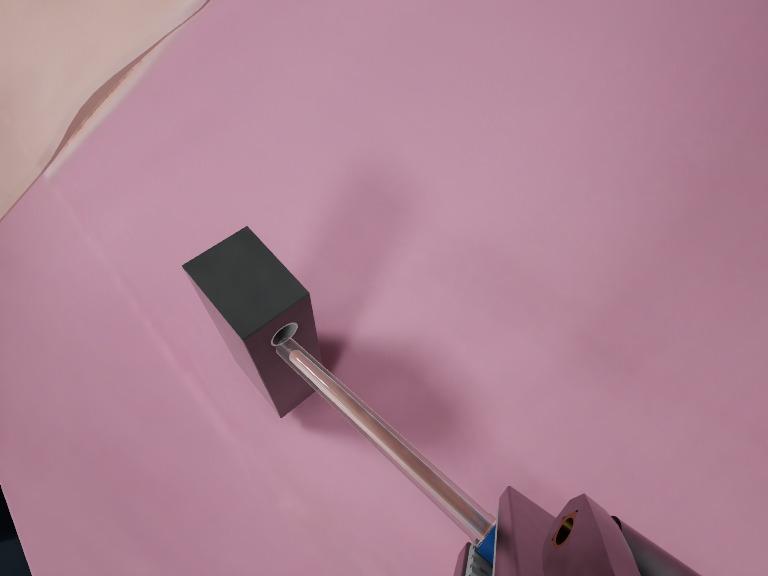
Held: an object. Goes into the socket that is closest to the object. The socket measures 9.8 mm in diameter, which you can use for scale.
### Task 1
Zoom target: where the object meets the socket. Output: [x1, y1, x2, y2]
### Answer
[230, 320, 350, 440]
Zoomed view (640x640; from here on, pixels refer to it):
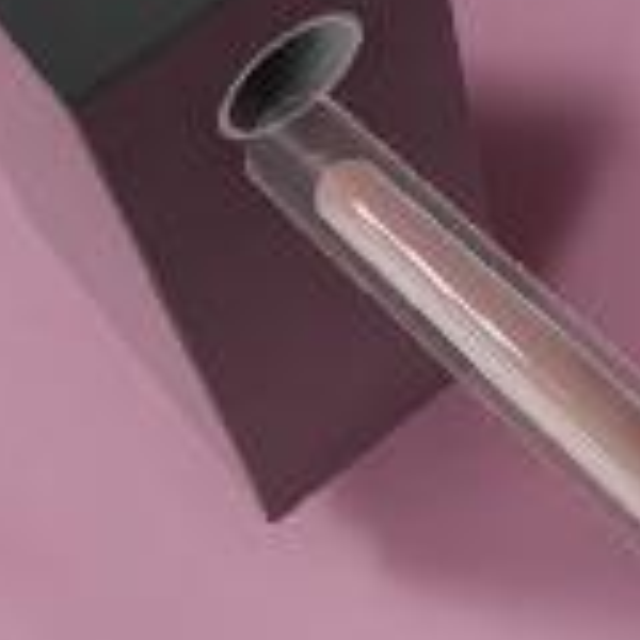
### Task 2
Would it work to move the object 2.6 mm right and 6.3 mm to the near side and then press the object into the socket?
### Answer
No. That move goes the wrong way. Swing the object's tail end 6° left and 8° to the far side, pivoting on its leading end. Shift the object 2.6 mm right and 6.3 mm to the far side. Then guide it straight in.
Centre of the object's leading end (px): [282, 130]
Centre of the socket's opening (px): [291, 77]
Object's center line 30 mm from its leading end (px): [613, 435]
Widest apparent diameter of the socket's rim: 154 px
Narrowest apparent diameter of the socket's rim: 63 px
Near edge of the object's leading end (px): [262, 108]
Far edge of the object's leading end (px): [301, 151]
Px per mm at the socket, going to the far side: 6.5
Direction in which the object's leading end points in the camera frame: [-0.72, -0.53, 0.45]
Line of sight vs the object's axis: 58°
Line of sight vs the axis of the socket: 65°
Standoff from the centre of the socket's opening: 5.3 mm
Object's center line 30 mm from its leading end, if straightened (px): [589, 490]
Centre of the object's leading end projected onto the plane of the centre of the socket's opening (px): [231, 71]
